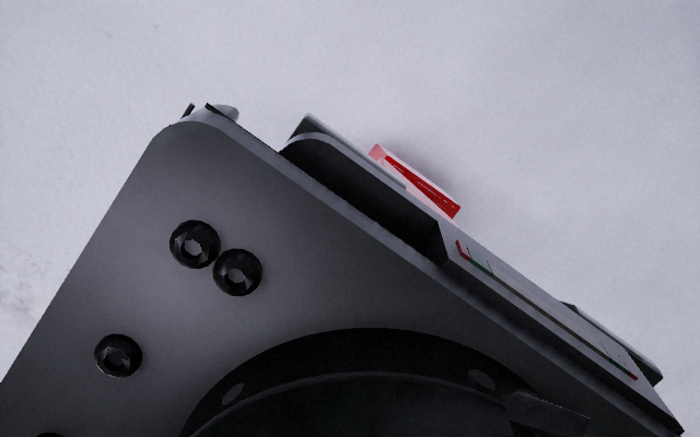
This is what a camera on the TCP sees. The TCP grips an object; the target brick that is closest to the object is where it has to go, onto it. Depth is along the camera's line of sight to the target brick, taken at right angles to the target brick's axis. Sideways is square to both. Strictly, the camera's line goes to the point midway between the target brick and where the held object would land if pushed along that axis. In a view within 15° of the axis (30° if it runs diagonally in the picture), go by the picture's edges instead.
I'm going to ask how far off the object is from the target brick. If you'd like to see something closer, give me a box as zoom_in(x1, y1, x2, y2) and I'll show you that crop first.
zoom_in(200, 90, 510, 400)
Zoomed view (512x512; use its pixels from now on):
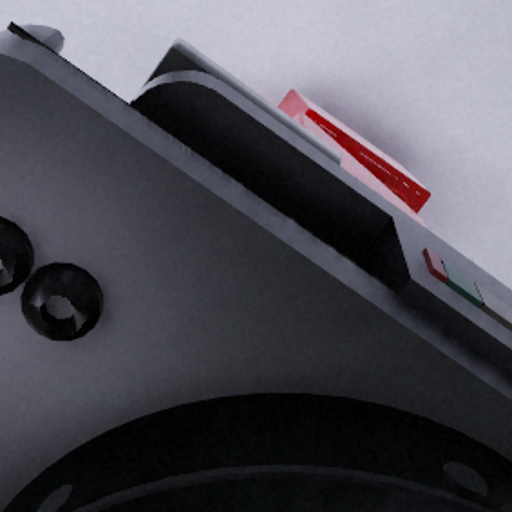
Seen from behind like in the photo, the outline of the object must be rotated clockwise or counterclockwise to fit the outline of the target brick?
counterclockwise
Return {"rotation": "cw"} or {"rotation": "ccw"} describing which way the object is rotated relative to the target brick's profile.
{"rotation": "cw"}
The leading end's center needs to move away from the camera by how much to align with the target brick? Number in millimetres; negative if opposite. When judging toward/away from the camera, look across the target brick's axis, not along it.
+4.6
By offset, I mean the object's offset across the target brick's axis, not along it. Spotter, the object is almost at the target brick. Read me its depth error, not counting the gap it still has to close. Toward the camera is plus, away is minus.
+4.6 mm
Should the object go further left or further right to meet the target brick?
right
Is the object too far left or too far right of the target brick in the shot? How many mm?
Left, 4.2 mm
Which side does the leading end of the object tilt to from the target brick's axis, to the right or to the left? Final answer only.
right
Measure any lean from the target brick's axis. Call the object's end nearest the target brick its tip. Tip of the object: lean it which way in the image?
Left
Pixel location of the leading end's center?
(304, 225)
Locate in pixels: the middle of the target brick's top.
(326, 218)
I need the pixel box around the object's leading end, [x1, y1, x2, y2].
[186, 109, 424, 332]
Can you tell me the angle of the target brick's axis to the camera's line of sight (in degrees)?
23
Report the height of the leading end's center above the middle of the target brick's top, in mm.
8.4
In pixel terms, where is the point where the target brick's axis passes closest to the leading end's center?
(336, 233)
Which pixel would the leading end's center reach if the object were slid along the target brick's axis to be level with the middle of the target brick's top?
(296, 211)
